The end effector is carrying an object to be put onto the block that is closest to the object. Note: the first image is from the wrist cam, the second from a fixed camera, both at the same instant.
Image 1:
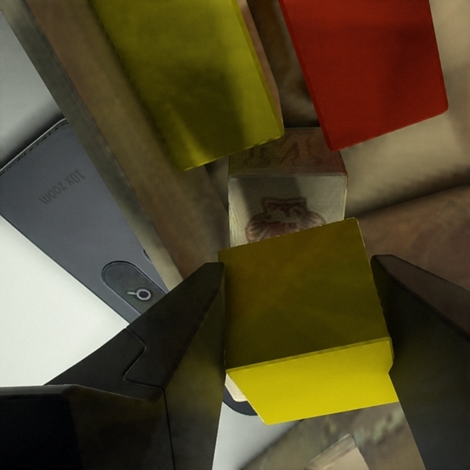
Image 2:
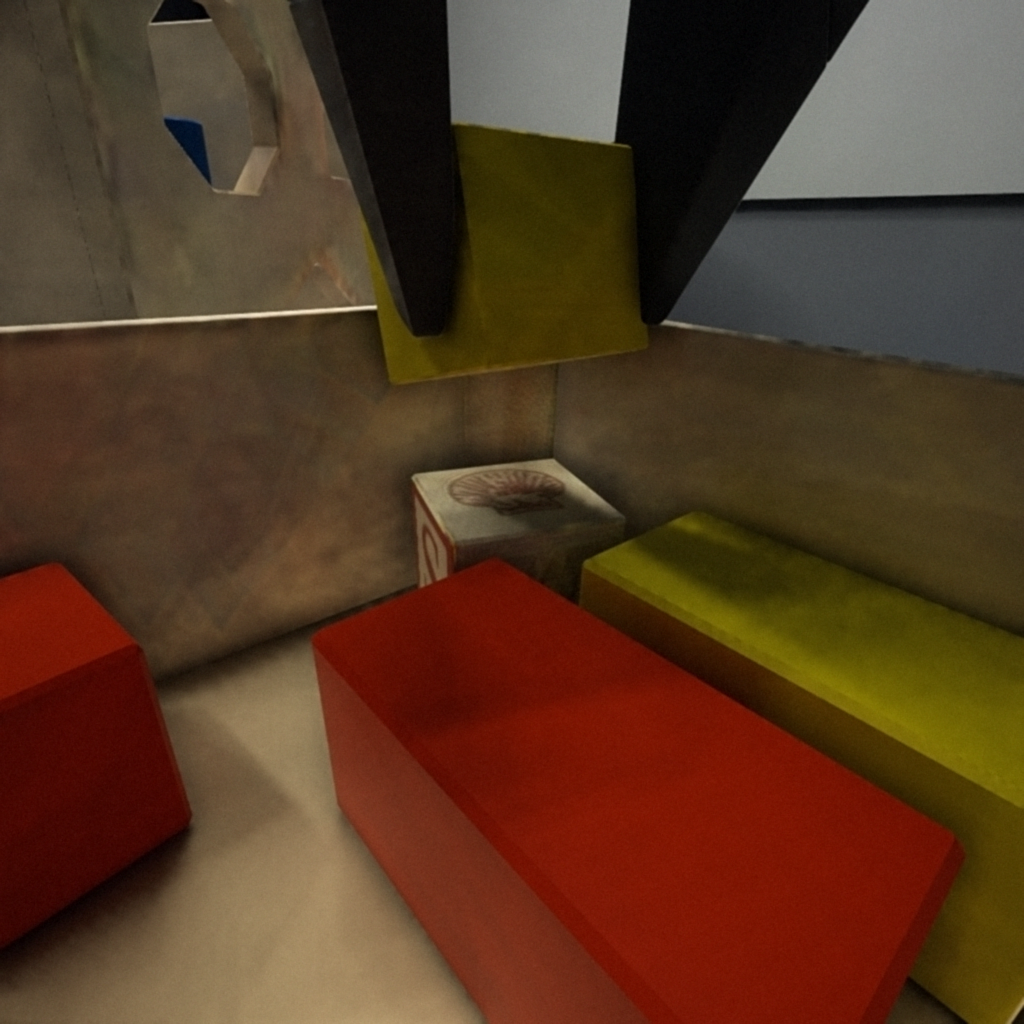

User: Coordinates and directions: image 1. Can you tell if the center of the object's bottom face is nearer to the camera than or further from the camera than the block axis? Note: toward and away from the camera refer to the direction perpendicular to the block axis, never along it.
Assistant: nearer
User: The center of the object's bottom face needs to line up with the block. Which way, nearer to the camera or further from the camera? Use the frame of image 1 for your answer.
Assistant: further
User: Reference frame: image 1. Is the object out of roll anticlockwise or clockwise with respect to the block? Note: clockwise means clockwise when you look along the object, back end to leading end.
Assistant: anticlockwise
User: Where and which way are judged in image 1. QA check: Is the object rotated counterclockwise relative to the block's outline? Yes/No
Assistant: Yes
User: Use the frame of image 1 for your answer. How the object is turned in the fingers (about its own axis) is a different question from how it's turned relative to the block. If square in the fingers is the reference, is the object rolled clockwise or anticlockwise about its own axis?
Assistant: anticlockwise
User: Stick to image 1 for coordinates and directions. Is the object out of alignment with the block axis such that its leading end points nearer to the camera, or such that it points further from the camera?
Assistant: nearer
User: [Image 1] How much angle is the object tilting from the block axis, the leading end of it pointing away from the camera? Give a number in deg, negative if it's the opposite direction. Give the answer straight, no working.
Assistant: -15
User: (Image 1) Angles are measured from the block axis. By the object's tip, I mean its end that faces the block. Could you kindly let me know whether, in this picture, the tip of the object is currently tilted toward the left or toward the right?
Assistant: The tip is tilted toward the left.
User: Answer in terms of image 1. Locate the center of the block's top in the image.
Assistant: (286,224)
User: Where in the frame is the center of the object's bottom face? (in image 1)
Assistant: (299,271)
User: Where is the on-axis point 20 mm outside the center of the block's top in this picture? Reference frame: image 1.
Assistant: (292,274)
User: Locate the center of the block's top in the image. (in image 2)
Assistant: (511,493)
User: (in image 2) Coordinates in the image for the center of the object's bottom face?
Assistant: (514,367)
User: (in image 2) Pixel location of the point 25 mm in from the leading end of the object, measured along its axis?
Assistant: (491,191)
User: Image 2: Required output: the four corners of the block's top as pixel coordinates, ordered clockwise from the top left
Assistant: (409,473), (554,456), (629,516), (451,544)
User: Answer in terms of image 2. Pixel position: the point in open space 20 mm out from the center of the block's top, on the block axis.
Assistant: (514,378)
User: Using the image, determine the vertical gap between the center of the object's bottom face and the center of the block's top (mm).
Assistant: 22.3 mm
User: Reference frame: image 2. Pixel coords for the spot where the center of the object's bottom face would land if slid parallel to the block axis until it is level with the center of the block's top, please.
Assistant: (511,500)
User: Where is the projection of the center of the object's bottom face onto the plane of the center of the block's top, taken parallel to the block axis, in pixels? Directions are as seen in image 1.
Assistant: (291,215)
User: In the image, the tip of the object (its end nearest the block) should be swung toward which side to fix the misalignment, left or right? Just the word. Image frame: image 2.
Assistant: left
